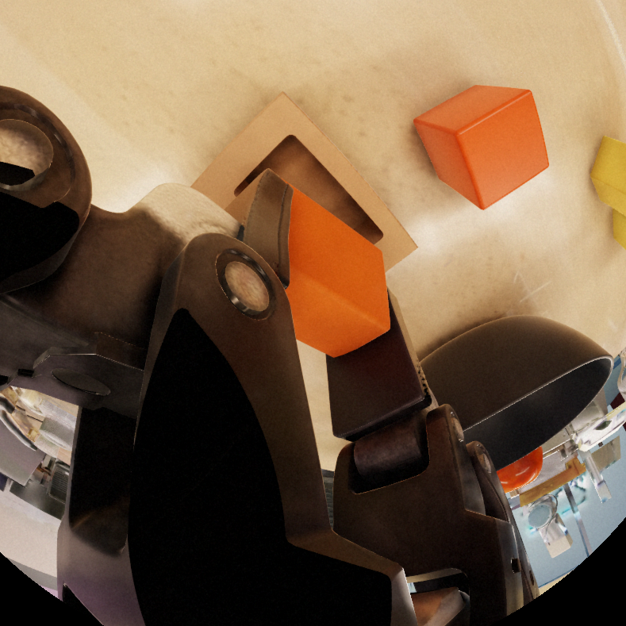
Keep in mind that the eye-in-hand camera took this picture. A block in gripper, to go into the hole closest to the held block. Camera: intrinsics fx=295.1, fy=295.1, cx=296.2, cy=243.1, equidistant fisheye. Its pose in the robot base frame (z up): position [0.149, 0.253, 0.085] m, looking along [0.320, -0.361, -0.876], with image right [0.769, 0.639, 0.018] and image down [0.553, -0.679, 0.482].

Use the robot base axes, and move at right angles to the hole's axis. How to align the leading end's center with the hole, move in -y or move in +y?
+y
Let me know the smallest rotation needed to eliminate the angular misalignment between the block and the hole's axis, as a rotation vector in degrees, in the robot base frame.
[-11, 1, 0]
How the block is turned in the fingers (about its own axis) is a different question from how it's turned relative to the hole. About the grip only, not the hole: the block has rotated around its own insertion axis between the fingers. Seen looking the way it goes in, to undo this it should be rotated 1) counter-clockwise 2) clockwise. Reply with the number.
2
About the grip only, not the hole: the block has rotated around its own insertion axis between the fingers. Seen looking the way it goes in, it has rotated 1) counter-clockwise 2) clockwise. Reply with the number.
1
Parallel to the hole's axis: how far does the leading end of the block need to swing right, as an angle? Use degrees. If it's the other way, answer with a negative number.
-9
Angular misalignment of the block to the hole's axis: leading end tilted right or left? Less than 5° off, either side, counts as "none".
Right
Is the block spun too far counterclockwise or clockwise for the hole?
Counterclockwise
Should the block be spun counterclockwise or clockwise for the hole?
Clockwise
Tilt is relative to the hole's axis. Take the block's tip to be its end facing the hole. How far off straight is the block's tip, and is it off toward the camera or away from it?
6°, toward the camera
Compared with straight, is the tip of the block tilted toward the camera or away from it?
The tip is tilted 6° toward the camera.
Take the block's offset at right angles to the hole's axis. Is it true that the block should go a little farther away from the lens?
No
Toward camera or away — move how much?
5.2 mm toward the camera.
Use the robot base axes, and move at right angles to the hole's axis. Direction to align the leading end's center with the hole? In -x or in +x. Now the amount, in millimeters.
-x, 3.5 mm
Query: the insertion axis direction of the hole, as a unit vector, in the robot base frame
[0.00, 0.00, -1.00]
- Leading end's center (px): x=312, y=236
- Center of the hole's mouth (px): x=311, y=214
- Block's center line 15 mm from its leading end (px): x=308, y=272
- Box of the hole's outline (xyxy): [230, 132, 385, 280]
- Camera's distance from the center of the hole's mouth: 8.4 cm
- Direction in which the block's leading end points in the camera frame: [0.12, -0.59, 0.80]
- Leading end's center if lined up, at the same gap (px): x=312, y=219
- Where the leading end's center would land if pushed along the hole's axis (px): x=312, y=230
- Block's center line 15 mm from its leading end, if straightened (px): x=317, y=266
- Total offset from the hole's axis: 5.2 mm
